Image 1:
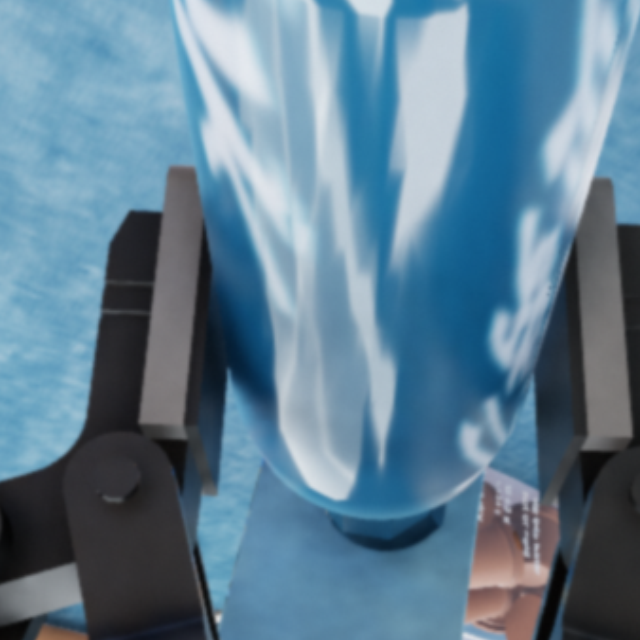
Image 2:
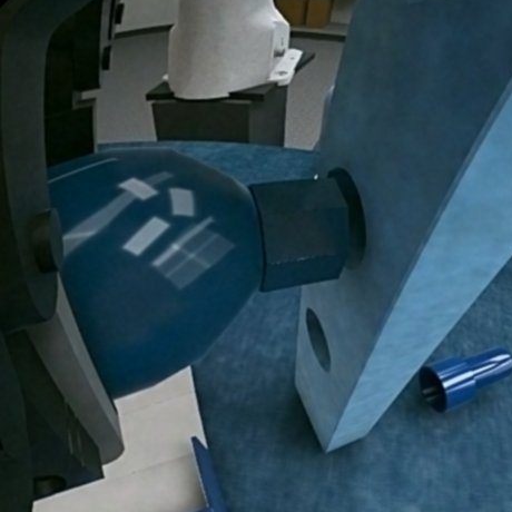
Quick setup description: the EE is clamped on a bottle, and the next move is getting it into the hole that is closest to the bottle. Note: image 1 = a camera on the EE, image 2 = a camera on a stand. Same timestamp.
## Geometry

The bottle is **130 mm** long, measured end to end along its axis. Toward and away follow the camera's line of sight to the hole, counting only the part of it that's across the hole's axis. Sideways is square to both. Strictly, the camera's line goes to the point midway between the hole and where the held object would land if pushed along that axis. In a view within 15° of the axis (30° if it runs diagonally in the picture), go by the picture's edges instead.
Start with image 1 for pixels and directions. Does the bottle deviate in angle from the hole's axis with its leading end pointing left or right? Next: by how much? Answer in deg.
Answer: Left, 1 degree
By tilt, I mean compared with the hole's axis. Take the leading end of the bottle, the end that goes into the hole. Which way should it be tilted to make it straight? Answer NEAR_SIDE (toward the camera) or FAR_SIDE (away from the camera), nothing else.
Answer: NEAR_SIDE
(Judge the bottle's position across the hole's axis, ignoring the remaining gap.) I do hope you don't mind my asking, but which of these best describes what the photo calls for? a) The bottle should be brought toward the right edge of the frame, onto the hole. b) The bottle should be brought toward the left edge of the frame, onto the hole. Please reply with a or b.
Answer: a
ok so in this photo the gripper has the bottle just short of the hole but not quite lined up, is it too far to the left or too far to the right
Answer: too far to the left
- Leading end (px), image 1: x=375, y=484
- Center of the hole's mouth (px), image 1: x=386, y=494
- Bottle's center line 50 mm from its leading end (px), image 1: x=386, y=323
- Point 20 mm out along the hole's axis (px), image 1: x=390, y=430
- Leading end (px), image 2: x=328, y=227
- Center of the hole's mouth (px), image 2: x=342, y=219
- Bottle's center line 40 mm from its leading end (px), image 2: x=124, y=269
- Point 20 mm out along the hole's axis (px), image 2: x=247, y=242
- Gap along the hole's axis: 3.8 mm
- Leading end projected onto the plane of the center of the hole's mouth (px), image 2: x=346, y=224
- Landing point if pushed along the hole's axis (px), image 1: x=375, y=495
